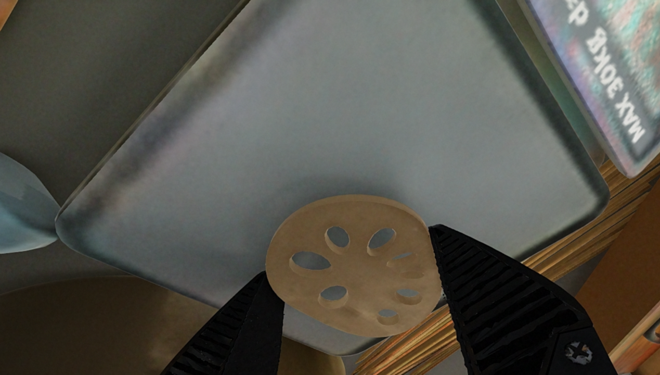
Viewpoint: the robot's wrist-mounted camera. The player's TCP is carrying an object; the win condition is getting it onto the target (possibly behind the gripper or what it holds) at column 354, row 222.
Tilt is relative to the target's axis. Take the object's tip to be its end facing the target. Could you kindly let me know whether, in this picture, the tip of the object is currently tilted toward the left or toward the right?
The tip is tilted toward the right.

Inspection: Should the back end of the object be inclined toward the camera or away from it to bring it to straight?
The back end should be inclined 6° away from the camera.

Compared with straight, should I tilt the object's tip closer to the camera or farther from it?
Closer to the camera.

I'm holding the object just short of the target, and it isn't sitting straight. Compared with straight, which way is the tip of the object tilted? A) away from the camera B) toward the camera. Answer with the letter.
A

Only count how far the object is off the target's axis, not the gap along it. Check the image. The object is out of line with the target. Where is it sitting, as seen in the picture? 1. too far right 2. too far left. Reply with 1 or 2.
2

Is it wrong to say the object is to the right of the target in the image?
Yes

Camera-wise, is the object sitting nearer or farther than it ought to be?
farther

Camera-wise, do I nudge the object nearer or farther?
nearer

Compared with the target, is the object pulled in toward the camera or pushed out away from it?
Pushed out
